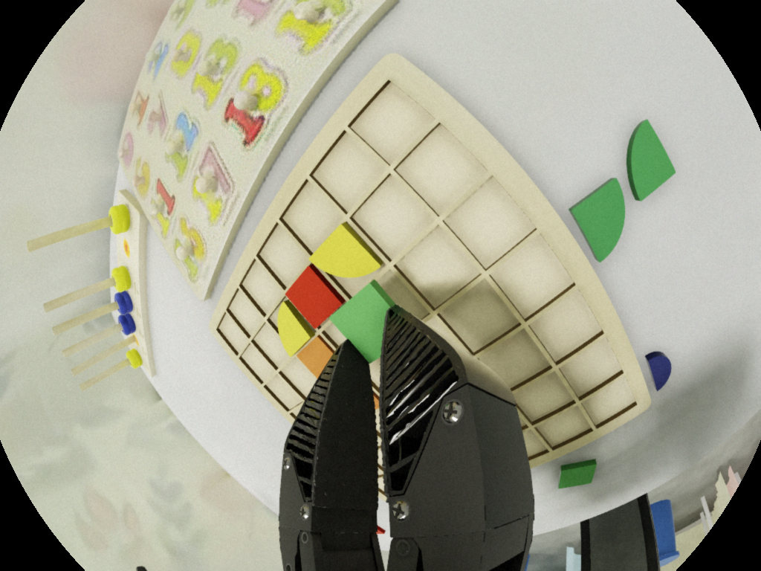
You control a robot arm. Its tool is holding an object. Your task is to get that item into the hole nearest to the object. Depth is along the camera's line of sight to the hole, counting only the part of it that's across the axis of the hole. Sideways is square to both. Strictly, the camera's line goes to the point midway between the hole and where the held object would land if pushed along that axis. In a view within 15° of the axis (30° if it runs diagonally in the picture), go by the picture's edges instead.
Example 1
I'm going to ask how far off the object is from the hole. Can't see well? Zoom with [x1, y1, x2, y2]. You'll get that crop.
[320, 230, 470, 380]
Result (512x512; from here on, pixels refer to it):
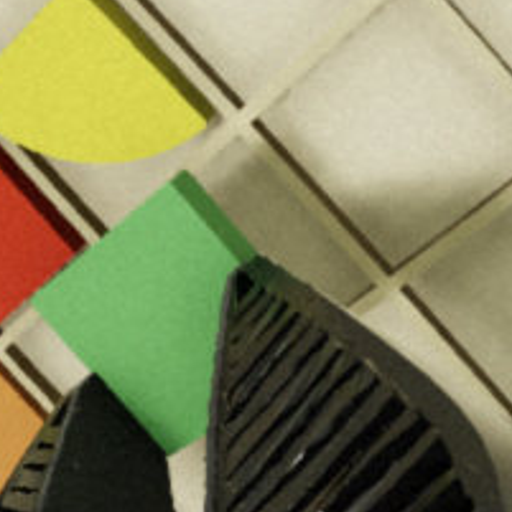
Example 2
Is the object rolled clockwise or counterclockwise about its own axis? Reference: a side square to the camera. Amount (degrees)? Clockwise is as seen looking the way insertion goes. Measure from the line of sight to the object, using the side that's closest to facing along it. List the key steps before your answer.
Across its leading end, its midline runs from [111, 229] to [253, 392]
Square to the camera, that would run from [99, 242] to [267, 381]
So it's rolled about 11° clockwise
Final answer: 11 degrees clockwise
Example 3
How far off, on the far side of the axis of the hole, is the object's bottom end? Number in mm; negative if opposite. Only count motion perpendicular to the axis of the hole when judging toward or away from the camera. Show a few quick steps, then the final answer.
Leading end at [182, 312], hole at [238, 267]
Gap along the axis ≈ 20.2 mm
Pushed straight in, it lands at [237, 247]
Its miss has a component of 14.7 px towards the camera
Scale that way ≈ 6.17 px/mm
Offset = 14.7 / 6.17 = 2.4 mm
Final answer: -2.4
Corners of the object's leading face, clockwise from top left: [46, 284], [184, 166], [333, 340], [181, 437]
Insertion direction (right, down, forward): [0.35, -0.34, 0.87]
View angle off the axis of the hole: 31 degrees
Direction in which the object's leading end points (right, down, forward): [0.34, -0.33, 0.88]
